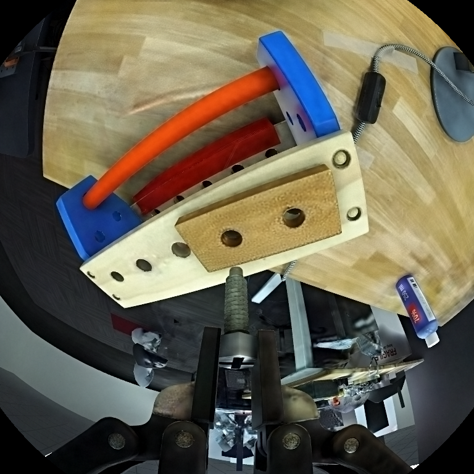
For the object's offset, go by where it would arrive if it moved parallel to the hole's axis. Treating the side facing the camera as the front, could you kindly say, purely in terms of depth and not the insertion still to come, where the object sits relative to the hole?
Behind it
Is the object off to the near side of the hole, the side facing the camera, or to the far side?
far
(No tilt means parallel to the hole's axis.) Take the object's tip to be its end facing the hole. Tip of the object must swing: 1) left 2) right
2
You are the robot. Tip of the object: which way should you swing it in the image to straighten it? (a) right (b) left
a
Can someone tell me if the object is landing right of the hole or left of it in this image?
It's landing right of it.
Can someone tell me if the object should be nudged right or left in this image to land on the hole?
It should be nudged left.
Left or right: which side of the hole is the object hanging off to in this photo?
right
